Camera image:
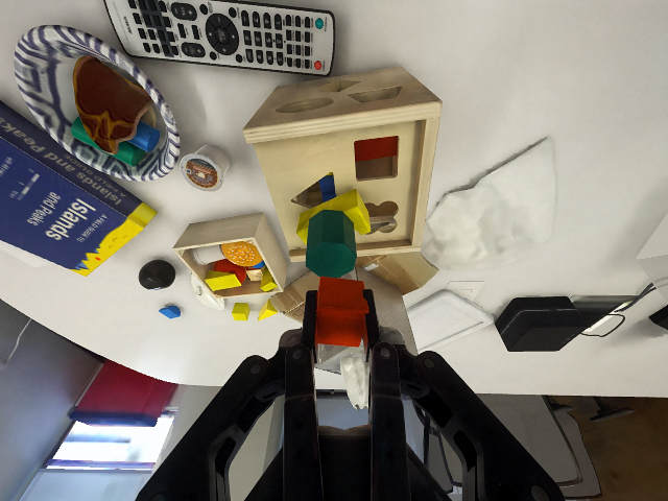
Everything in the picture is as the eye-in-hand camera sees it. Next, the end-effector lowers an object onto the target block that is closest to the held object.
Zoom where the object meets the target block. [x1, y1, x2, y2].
[260, 210, 410, 360]
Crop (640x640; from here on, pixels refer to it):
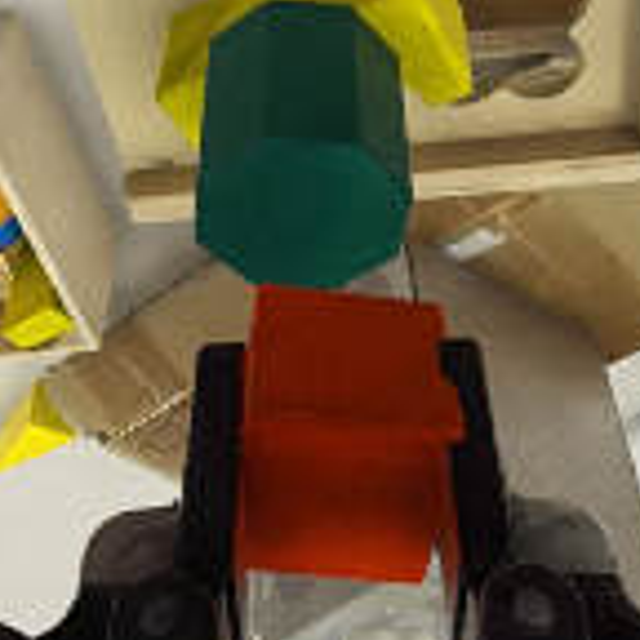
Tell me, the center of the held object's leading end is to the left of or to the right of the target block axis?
right
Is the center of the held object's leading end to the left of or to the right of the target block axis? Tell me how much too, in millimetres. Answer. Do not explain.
right, 6.0 mm
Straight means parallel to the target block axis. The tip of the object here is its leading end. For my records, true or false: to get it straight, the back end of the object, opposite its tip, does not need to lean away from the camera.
False
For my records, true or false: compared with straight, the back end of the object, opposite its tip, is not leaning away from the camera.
True
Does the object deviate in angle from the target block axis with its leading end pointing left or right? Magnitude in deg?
left, 1°
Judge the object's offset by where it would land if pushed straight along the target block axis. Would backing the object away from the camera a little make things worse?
Yes
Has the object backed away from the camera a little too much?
Yes
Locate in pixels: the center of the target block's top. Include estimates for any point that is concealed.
(301, 221)
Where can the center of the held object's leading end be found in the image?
(335, 366)
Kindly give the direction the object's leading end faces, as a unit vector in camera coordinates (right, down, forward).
[-0.01, -0.50, 0.86]
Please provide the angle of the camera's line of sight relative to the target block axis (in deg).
47°
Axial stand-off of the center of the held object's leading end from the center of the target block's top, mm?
29.1 mm
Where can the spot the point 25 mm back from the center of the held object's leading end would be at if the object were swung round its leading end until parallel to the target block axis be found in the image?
(336, 512)
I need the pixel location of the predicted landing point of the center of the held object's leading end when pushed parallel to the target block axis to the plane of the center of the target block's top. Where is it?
(335, 231)
